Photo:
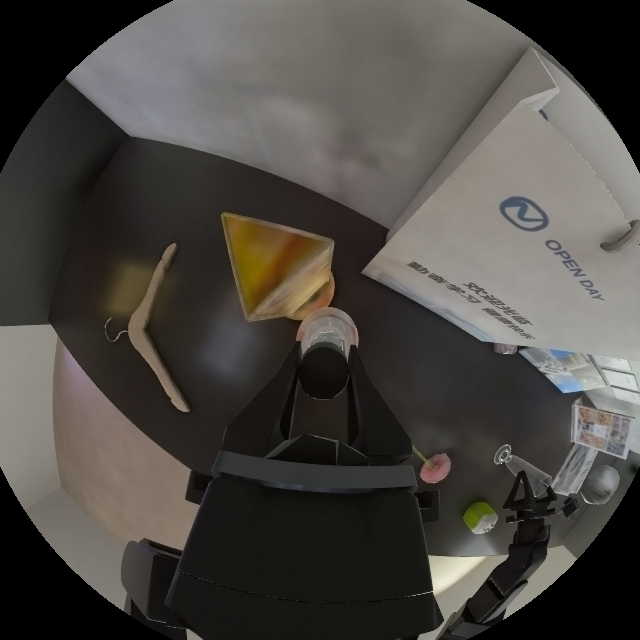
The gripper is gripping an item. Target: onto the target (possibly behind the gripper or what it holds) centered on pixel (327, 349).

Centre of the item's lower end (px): (323, 367)
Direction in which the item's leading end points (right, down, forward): [0.03, -0.11, 0.99]
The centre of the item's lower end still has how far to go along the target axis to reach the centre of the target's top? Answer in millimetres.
Unclear from nearly end-on: probably 15 to 34 mm. A look from the side would help.
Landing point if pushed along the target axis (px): (324, 358)
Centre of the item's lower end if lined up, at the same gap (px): (328, 356)
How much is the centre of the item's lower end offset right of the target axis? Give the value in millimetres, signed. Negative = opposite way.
-2.9
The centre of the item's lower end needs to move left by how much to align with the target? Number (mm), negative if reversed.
-2.9
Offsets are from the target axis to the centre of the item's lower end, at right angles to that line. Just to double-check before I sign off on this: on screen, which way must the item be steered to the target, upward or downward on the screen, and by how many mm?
Upward, 6.8 mm
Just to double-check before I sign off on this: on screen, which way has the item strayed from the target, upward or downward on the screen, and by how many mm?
Downward, 6.8 mm
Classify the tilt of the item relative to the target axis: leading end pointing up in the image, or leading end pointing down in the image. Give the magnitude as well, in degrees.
5° up
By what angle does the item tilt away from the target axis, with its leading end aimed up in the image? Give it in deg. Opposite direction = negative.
5
